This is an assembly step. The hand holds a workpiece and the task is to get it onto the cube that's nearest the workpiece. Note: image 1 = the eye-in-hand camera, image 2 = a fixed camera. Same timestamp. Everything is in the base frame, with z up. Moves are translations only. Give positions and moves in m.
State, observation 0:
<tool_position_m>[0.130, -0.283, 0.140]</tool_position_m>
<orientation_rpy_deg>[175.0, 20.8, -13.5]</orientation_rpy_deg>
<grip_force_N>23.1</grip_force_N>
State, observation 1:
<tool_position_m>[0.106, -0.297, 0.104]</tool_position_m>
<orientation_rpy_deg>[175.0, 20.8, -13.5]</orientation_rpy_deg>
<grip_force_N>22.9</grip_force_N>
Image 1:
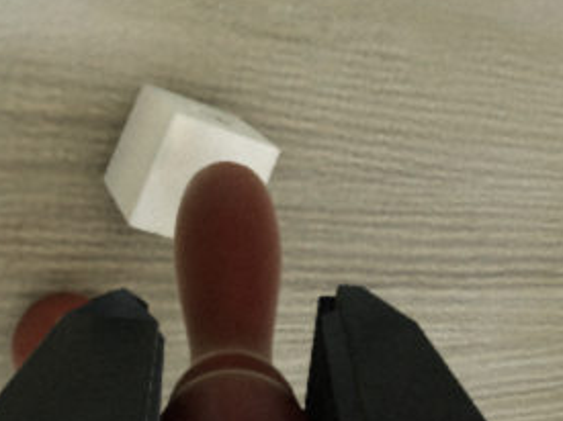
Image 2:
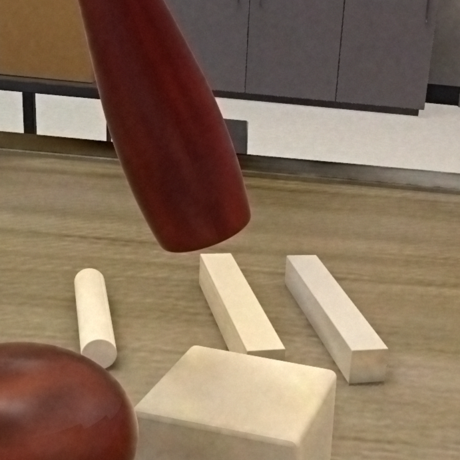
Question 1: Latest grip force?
22.9 N
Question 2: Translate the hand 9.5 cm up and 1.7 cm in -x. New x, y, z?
[0.089, -0.297, 0.199]
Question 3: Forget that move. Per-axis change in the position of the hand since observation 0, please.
[-0.024, -0.014, -0.036]
